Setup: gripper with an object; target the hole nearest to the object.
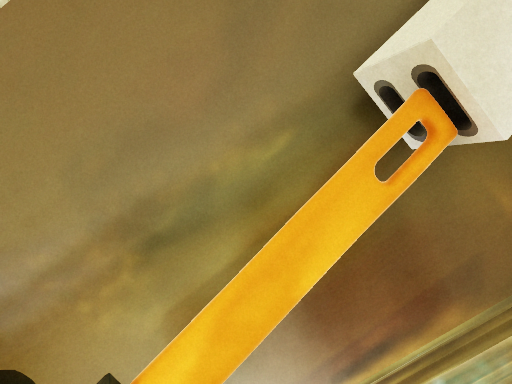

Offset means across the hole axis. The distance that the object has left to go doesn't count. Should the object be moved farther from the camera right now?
No

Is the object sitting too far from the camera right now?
Yes

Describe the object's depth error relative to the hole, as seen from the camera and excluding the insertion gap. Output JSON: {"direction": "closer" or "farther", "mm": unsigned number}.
{"direction": "farther", "mm": 3}
